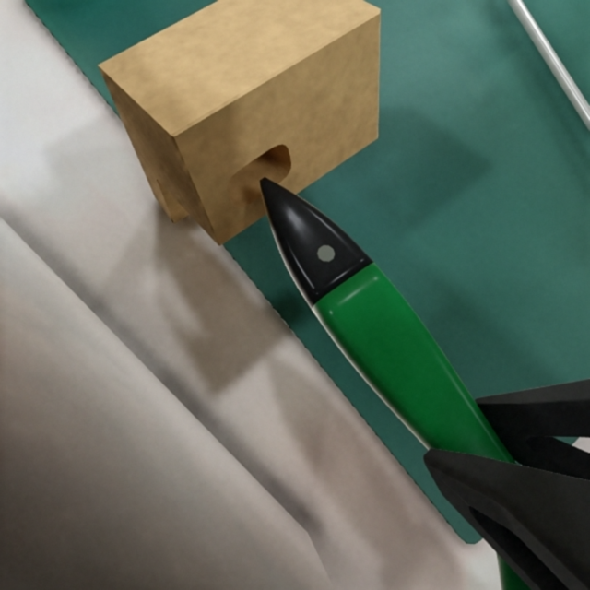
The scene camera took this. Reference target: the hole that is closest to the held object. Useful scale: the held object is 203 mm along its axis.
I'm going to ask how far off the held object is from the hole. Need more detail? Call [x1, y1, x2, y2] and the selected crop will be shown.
[120, 40, 410, 330]
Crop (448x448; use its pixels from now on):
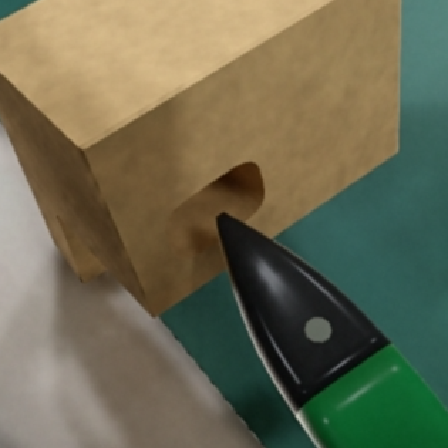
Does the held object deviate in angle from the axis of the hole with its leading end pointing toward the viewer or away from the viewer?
toward
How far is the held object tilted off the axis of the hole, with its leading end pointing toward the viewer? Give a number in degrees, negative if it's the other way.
18
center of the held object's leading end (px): (219, 218)
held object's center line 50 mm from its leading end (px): (386, 434)
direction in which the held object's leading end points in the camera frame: [-0.59, -0.79, 0.17]
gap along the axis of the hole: 1 mm
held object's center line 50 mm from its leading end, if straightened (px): (410, 387)
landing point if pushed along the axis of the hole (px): (215, 214)
